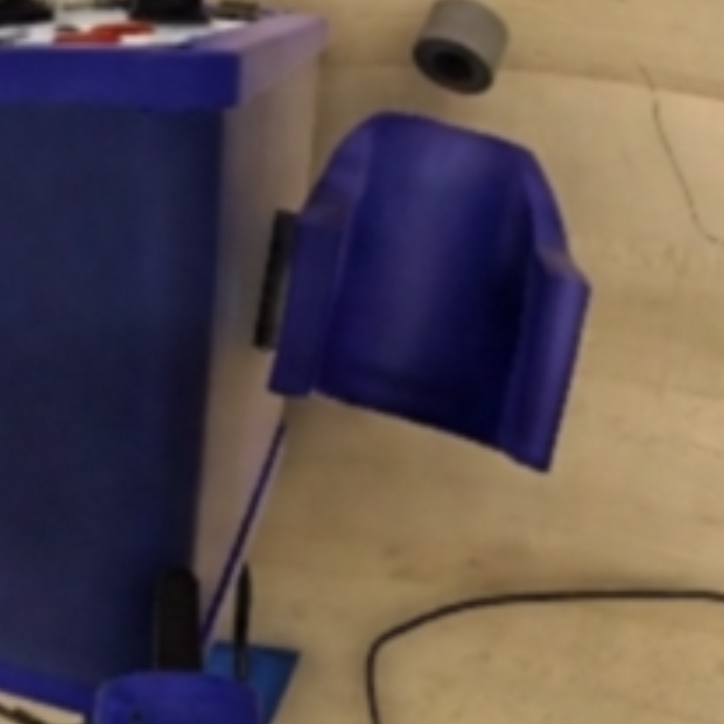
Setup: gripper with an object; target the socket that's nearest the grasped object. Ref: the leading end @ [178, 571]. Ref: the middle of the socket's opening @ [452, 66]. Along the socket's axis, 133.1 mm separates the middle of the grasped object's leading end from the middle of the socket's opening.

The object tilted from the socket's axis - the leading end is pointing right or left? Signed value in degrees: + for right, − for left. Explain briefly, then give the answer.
Leading end at [178, 571]
20 mm back along its center line: [177, 670]
If it were straight, that would be at [134, 663]
The difference has a component of 42.0 px right
At about 5.23 px/mm, that's 42.0 / 5.23 = 8.0 mm
Its tail end leans asin(8.0 / 20) = 24° that way, so its leading end points left
Final answer: -24
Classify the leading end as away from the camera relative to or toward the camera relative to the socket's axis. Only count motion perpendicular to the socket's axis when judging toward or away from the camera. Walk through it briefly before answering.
Leading end at [178, 571], socket at [452, 66]
Gap along the axis ≈ 133.1 mm
Pushed straight in, it lands at [414, 64]
Its miss has a component of 14.2 px away from the camera
Scale that way ≈ 2.56 px/mm
Offset = 14.2 / 2.56 = 5.5 mm
Final answer: away
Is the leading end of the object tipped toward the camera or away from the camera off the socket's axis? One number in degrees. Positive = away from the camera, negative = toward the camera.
20
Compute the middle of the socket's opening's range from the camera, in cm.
21.4 cm
